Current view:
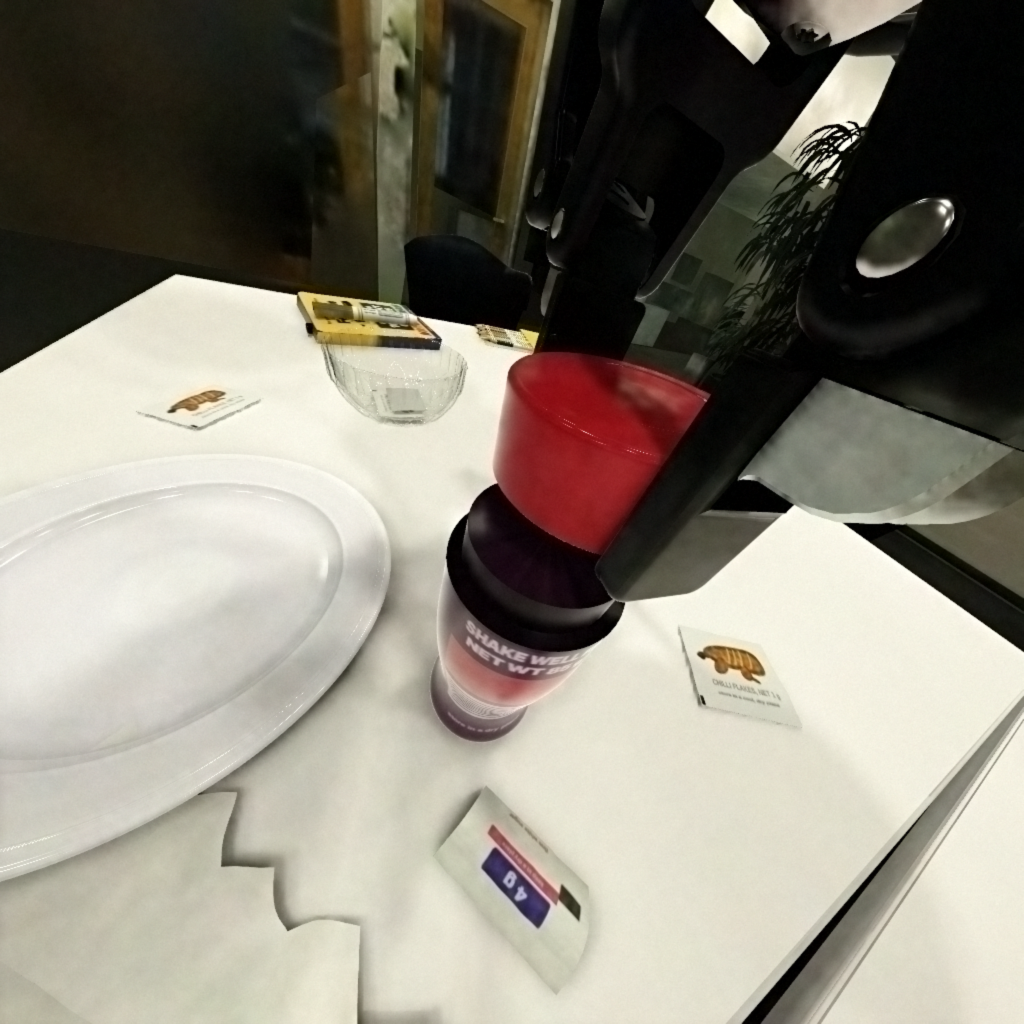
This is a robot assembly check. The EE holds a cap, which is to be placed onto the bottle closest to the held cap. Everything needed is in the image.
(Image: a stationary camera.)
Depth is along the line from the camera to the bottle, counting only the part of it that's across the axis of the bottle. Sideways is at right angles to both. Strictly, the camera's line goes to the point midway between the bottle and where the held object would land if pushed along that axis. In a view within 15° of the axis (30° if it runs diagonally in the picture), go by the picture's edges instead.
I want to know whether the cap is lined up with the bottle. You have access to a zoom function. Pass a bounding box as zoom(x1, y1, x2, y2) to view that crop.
zoom(390, 310, 770, 690)
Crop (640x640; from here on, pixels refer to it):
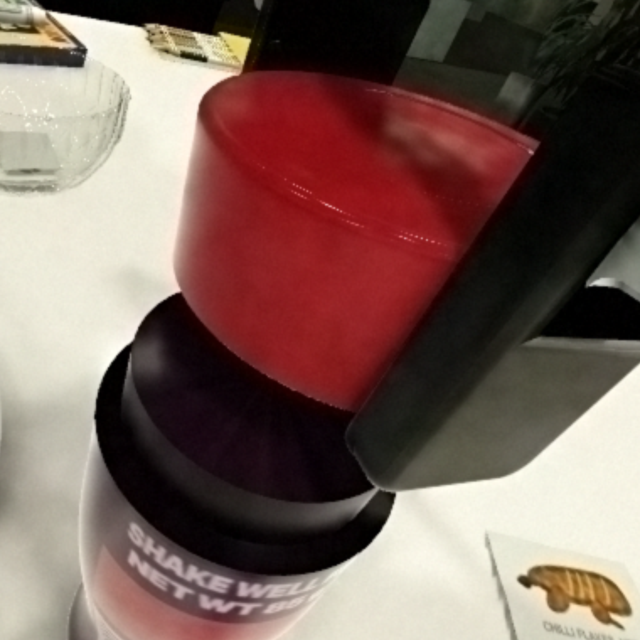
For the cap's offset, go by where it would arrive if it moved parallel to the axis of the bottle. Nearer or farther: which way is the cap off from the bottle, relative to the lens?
Farther
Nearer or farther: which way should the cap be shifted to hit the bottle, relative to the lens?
Nearer
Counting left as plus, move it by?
4 mm
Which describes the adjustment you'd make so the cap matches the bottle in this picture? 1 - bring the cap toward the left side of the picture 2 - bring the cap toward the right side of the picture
1
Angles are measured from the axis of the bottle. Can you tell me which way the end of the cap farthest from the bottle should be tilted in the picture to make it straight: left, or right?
Right
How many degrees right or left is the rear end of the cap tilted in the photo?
2.8° left.
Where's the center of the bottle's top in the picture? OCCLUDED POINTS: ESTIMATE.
(273, 372)
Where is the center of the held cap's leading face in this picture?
(348, 283)
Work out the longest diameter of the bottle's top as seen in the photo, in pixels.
293 px
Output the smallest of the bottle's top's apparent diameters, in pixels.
198 px
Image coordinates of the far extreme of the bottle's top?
(311, 301)
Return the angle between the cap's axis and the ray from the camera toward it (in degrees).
59.7°
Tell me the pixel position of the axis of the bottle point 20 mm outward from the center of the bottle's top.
(325, 261)
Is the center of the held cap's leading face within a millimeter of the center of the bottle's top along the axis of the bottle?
No
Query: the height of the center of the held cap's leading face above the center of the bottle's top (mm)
14 mm
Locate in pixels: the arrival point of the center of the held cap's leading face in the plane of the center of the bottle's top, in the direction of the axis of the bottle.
(311, 354)
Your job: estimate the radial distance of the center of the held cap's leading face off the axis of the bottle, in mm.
9 mm
